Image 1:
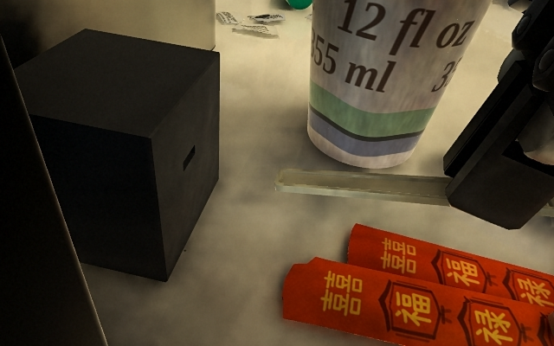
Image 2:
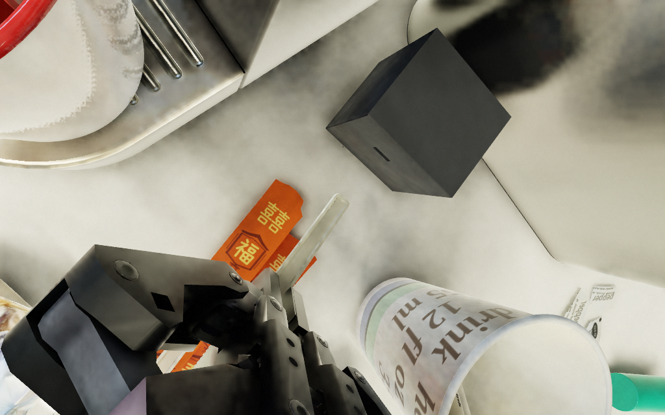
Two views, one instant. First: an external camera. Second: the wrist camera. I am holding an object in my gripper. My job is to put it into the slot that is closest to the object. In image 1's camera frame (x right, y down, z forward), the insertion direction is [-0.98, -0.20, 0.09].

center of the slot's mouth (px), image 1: [189, 157]
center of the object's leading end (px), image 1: [276, 179]
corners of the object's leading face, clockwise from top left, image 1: [279, 167], [280, 173], [274, 191], [273, 184]
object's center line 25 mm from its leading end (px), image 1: [351, 184]
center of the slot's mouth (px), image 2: [381, 154]
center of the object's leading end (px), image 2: [343, 198]
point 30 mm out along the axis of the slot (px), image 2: [347, 197]
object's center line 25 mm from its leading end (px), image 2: [316, 235]
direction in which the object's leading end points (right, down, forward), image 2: [0.56, -0.77, 0.32]
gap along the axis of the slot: 31.9 mm
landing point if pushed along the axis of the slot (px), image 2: [379, 152]
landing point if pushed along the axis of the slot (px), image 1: [187, 161]
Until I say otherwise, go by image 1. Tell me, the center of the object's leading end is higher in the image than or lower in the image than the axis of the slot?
lower
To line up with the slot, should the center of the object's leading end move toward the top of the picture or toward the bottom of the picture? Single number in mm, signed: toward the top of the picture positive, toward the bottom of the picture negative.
+1.3
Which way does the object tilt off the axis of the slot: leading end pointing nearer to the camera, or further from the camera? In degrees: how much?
8.3° further
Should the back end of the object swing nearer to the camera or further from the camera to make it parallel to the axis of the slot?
further
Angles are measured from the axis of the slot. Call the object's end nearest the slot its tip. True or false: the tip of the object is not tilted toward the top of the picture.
True
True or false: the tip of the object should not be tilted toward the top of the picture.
False
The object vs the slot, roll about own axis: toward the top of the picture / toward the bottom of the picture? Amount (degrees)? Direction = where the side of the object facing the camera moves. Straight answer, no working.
1.5° down
